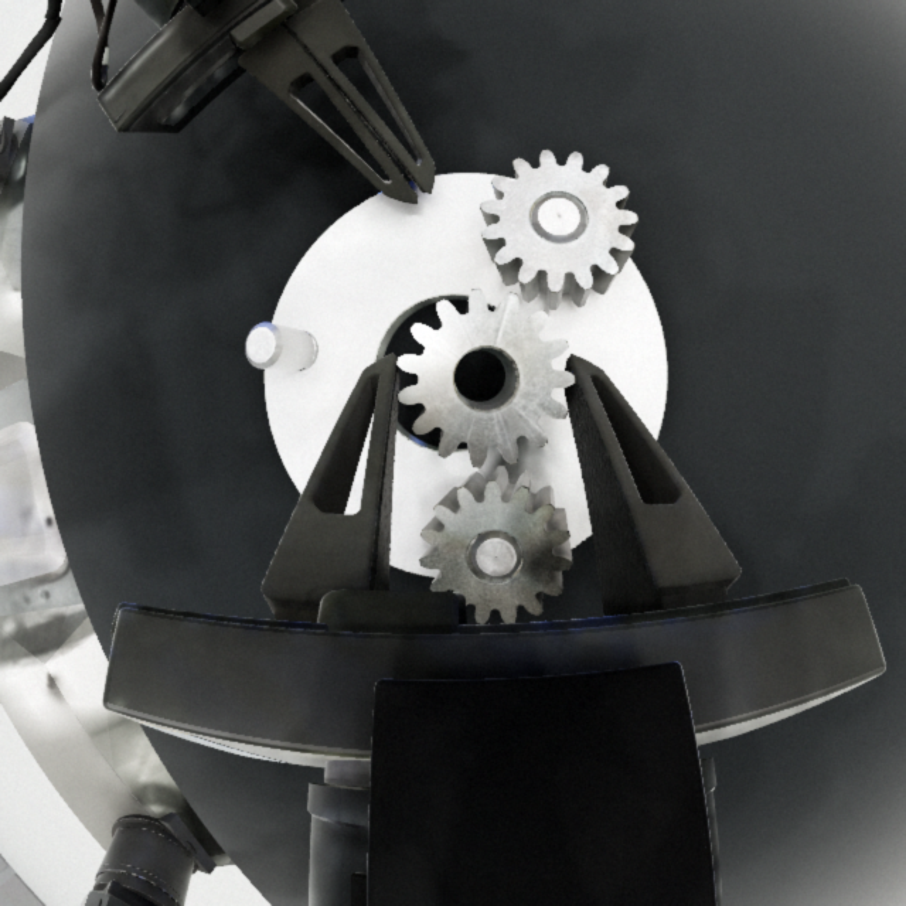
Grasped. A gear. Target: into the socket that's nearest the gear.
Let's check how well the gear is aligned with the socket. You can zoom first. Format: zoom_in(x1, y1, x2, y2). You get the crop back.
zoom_in(320, 210, 700, 590)
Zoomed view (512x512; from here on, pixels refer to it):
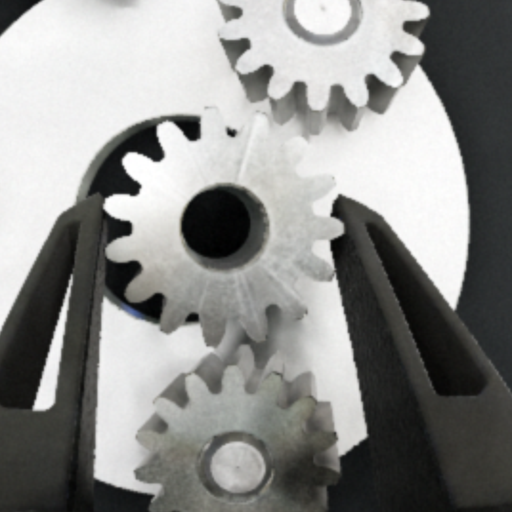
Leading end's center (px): (215, 223)
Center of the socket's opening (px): (174, 219)
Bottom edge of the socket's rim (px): (174, 326)
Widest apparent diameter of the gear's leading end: 196 px
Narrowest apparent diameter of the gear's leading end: 194 px
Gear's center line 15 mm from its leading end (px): (220, 225)
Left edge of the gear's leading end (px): (115, 225)
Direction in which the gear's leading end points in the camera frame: [0.00, -0.19, 0.98]
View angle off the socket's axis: 12.1 degrees

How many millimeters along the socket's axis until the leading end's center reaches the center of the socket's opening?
Unclear from nearly end-on: roughly 2 to 18 mm. A look from the side would settle it.
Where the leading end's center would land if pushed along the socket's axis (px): (222, 225)
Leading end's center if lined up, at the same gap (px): (163, 217)
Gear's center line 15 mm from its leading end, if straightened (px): (204, 220)

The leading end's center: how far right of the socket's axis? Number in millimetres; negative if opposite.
11.3

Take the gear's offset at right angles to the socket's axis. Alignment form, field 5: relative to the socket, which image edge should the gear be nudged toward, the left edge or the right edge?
Left edge

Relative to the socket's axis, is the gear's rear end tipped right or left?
Right

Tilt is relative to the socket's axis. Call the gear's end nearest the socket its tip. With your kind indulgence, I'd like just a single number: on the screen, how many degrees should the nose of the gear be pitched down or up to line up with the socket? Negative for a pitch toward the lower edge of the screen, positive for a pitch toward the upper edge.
-3.6°

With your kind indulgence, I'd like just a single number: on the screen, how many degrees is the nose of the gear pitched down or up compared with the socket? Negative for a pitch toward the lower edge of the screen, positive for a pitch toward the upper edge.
+3.6°

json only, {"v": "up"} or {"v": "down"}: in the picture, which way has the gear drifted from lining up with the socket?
{"v": "down"}
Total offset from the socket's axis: 11.4 mm
